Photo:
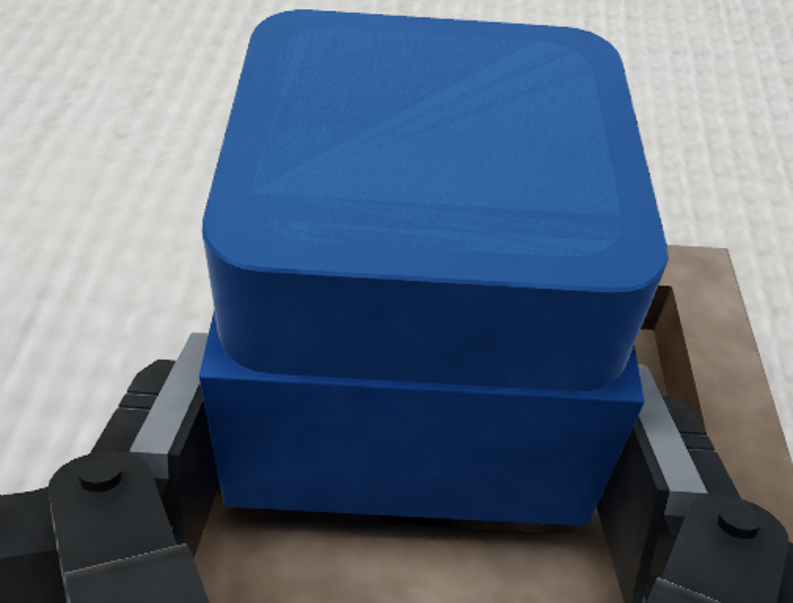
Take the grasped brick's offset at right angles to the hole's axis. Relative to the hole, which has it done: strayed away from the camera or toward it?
toward
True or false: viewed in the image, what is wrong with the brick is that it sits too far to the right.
False
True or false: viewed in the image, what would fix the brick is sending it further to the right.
True
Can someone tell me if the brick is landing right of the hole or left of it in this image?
It's landing left of it.
